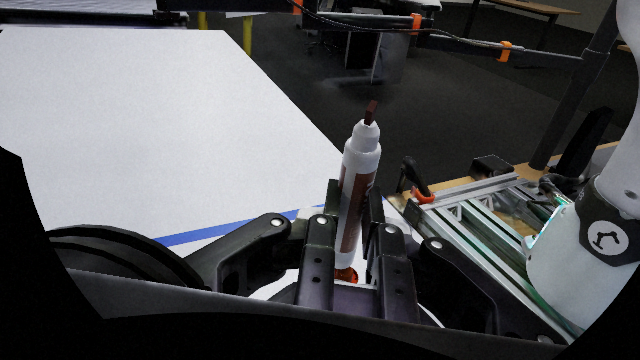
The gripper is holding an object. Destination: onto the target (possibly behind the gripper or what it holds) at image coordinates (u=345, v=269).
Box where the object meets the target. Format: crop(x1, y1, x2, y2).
crop(290, 200, 390, 300)
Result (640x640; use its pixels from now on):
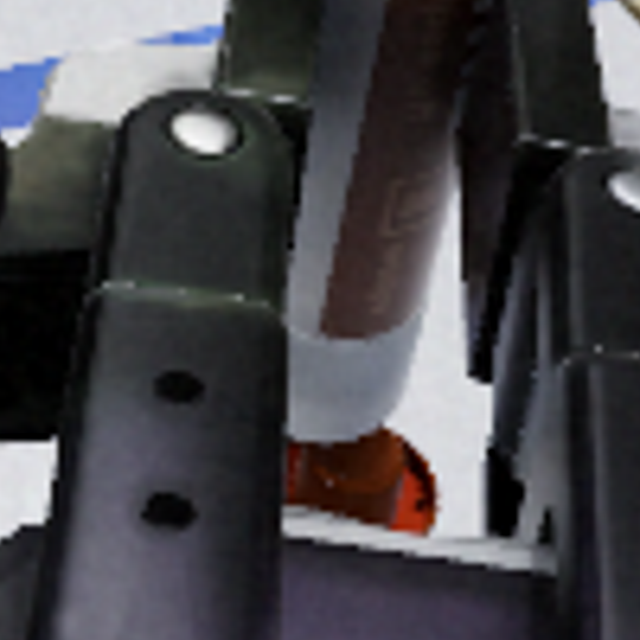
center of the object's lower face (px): (317, 365)
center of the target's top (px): (355, 447)
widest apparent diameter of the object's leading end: 182 px
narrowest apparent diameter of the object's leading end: 150 px
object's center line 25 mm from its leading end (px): (350, 211)
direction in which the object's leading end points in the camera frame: [-0.08, 0.72, 0.69]
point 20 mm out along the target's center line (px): (388, 302)
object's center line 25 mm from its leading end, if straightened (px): (356, 179)
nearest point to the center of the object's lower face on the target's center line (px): (361, 419)
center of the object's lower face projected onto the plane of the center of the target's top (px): (312, 393)

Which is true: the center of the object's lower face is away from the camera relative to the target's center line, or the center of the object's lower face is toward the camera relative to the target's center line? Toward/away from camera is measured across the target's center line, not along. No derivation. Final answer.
away

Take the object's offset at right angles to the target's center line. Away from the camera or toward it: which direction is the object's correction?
Toward the camera.

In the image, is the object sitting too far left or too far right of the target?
Left

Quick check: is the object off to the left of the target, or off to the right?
It's off to the left.

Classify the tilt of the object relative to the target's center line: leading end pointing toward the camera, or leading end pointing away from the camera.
away

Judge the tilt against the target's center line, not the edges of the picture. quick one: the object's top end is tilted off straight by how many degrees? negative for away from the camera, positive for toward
+10°
